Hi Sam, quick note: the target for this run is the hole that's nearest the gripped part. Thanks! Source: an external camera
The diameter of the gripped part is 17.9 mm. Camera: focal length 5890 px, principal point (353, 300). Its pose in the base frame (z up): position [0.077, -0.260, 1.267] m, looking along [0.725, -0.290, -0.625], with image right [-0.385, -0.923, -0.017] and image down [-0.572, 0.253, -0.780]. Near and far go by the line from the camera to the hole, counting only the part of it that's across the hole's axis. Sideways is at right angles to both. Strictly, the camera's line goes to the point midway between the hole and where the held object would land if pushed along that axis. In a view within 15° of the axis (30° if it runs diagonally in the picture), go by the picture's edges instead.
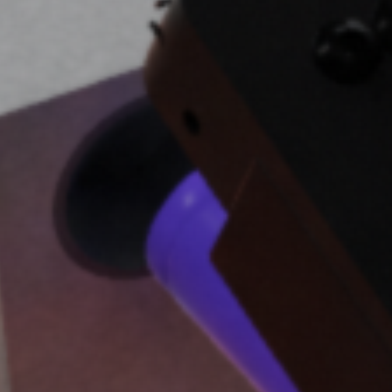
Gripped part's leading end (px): (212, 209)
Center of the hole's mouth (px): (156, 184)
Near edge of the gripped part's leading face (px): (184, 170)
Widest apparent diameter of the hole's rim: 200 px
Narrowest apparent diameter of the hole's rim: 145 px
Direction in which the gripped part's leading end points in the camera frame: [-0.59, -0.63, 0.51]
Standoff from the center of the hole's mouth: 2.7 mm
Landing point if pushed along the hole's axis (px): (201, 195)

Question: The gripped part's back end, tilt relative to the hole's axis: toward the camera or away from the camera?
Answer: Away

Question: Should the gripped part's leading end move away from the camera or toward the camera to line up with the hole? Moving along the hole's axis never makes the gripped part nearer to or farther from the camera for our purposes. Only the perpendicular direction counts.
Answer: Toward

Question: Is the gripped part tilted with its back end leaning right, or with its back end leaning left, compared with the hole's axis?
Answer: Right

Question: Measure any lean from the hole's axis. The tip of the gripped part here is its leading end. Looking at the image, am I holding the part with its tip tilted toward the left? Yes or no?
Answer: Yes

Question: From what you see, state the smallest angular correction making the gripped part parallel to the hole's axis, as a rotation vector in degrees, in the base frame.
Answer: [-1, 11, -10]

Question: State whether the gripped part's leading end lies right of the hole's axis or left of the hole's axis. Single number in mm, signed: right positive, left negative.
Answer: 2.9

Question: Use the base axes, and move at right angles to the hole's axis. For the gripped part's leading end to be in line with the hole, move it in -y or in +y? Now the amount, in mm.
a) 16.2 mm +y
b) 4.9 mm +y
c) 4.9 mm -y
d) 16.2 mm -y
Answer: b

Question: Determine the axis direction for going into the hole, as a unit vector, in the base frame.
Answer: [1.00, 0.08, 0.00]

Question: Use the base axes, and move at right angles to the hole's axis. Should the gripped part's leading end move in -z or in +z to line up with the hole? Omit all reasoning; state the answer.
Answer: +z
